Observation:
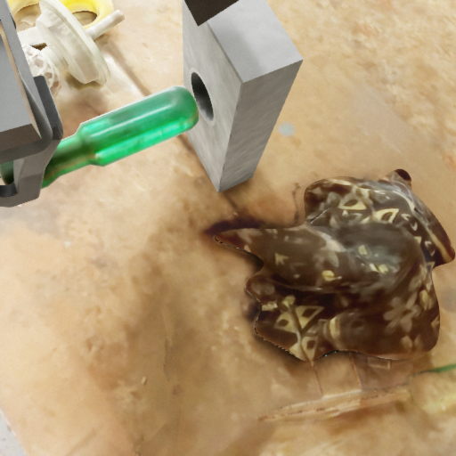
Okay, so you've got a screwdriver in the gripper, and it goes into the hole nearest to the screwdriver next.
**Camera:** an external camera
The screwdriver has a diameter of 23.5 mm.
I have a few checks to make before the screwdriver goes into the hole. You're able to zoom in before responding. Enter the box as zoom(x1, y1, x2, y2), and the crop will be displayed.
zoom(70, 30, 280, 240)
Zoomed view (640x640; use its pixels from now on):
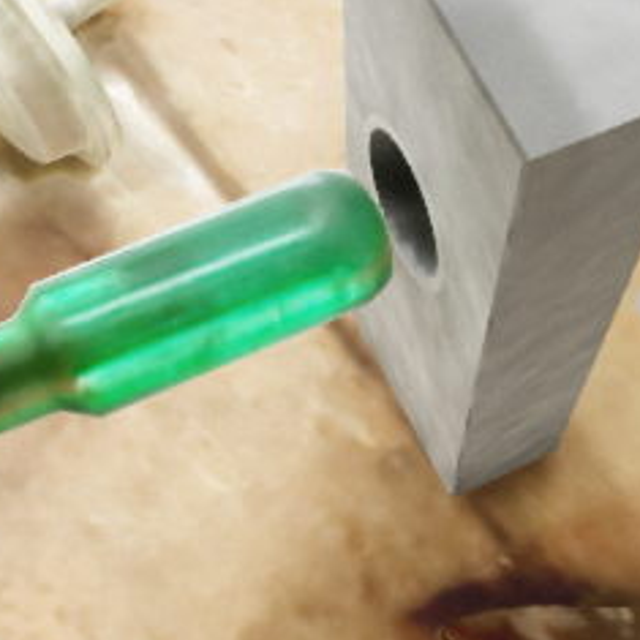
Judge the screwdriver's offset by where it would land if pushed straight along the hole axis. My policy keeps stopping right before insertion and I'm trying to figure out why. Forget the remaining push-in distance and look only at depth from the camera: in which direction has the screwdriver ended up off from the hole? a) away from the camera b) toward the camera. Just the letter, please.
a
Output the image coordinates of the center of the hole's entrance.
(402, 206)
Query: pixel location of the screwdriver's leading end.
(380, 222)
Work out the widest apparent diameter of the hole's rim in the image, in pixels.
162 px
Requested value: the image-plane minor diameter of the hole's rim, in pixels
43 px
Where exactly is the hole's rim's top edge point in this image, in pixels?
(373, 128)
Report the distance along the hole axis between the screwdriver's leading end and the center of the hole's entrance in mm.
4.0 mm
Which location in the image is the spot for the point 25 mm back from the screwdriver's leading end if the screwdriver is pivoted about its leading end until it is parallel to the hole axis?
(247, 274)
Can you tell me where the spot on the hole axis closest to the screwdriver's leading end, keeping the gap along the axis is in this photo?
(381, 214)
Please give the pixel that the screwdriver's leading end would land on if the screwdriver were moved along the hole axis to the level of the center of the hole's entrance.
(400, 214)
